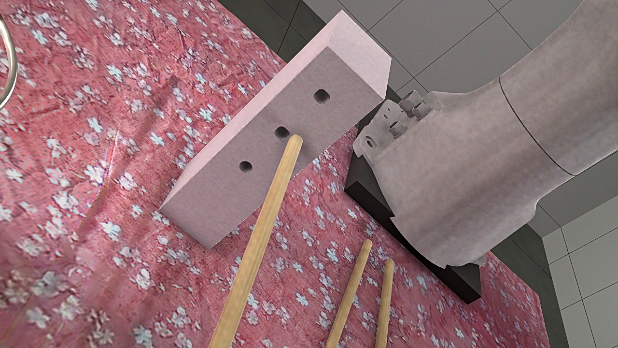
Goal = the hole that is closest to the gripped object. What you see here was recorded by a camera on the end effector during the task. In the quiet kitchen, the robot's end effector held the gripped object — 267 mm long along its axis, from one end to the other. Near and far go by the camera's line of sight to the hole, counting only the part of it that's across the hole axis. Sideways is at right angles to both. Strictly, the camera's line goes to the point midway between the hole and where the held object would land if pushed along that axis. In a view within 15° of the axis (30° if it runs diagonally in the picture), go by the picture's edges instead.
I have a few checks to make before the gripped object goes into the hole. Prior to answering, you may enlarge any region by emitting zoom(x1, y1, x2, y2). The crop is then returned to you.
zoom(260, 90, 360, 190)
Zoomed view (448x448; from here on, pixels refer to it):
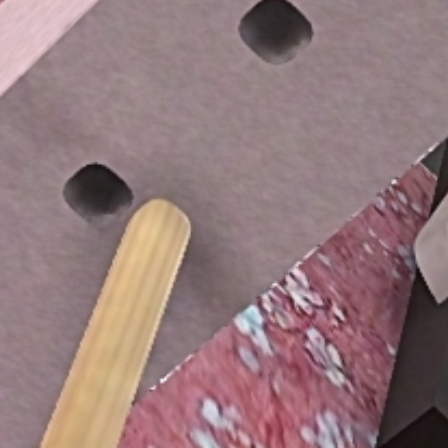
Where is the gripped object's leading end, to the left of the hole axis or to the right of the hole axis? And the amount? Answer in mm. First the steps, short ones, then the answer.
Leading end at (163, 218), hole at (97, 195)
Gap along the axis ≈ 4.0 mm
Pushed straight in, it lands at (169, 202)
Its miss has a component of 69.2 px to the right
Scale that way ≈ 8.23 px/mm
Offset = 69.2 / 8.23 = 8.4 mm
Final answer: right, 8.4 mm
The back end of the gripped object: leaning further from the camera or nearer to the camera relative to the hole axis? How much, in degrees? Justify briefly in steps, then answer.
If it were straight, the gripped object would be seen about 31° from end-on
It's seen about 30° from end-on
Its back end leans 31 - 30 = 1° nearer to the camera, so its leading end points further from the camera
Final answer: nearer, 1 degree
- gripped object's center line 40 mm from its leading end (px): (98, 391)
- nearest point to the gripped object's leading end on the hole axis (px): (91, 210)
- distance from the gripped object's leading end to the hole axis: 8.9 mm
